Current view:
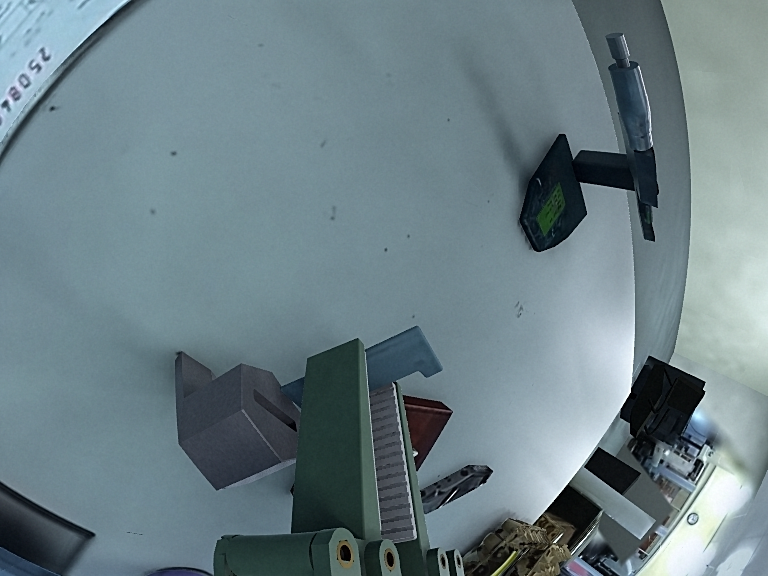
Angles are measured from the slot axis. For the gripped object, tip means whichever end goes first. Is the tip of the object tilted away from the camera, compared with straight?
Yes
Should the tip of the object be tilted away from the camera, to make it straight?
No
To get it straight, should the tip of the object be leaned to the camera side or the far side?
Lean it 7° to the camera side.
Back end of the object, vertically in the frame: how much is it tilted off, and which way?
8°, down
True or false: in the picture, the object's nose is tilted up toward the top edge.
True
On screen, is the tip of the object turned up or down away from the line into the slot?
up
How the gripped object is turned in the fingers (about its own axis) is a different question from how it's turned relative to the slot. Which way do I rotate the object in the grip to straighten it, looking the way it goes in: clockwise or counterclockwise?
counterclockwise
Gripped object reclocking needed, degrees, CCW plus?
+4°
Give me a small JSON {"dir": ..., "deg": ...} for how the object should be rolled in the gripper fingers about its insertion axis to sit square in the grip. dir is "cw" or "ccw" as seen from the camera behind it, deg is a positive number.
{"dir": "ccw", "deg": 4}
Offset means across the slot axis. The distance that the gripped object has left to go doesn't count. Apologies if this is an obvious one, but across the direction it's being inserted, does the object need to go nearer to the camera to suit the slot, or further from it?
nearer
